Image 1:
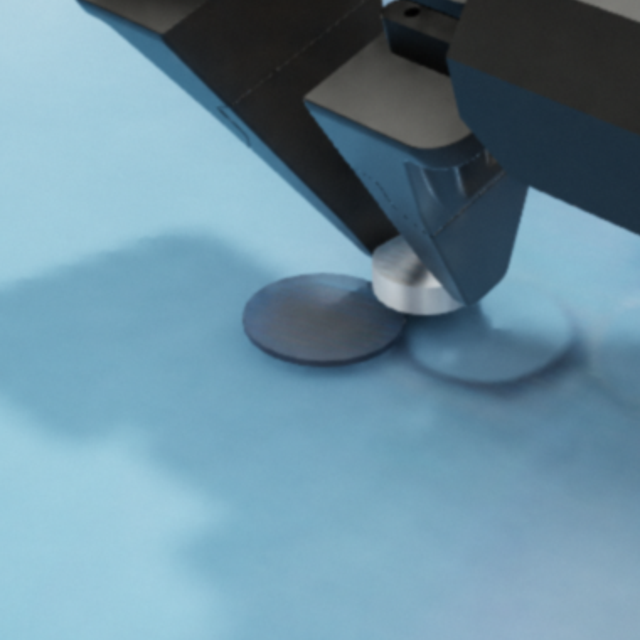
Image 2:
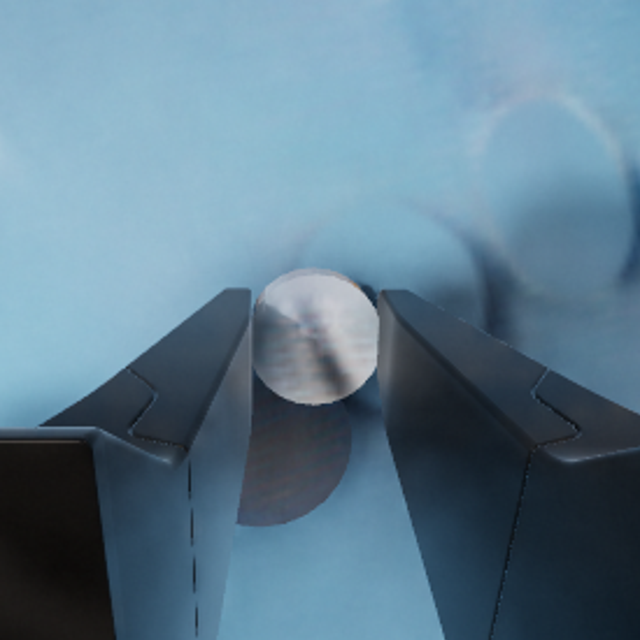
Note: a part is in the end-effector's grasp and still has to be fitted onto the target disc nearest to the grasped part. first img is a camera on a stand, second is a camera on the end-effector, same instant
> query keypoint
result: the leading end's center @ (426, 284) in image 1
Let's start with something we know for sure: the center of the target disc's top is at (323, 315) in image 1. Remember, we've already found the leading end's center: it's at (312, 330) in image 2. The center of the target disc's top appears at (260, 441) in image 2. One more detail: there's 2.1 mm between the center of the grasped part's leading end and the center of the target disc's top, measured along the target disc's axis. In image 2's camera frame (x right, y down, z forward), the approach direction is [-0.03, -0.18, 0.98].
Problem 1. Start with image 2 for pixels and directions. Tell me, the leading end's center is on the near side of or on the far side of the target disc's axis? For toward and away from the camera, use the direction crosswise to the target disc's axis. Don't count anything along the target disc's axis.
Near side

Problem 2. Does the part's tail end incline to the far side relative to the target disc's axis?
Yes

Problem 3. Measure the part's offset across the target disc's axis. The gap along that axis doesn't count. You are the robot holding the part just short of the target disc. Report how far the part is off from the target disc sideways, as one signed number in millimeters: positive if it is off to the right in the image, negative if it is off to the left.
+11.2 mm

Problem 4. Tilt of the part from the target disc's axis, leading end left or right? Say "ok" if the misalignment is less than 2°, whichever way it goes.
ok

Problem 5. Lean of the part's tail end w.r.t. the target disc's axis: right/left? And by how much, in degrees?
1° left

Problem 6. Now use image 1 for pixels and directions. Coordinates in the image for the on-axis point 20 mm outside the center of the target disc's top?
(324, 221)

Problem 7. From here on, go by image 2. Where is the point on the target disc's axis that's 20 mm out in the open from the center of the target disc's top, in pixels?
(263, 493)

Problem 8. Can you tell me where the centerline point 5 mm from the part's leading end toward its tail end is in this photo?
(314, 339)

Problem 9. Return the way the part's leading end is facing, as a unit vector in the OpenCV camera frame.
[-0.02, -0.23, 0.97]

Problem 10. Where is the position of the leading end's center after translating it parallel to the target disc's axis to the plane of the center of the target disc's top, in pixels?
(310, 328)

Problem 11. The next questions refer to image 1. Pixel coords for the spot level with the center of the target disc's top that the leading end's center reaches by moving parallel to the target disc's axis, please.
(425, 294)

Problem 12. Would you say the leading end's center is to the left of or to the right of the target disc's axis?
Right

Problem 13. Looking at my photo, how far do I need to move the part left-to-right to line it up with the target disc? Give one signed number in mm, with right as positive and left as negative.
-18.9 mm
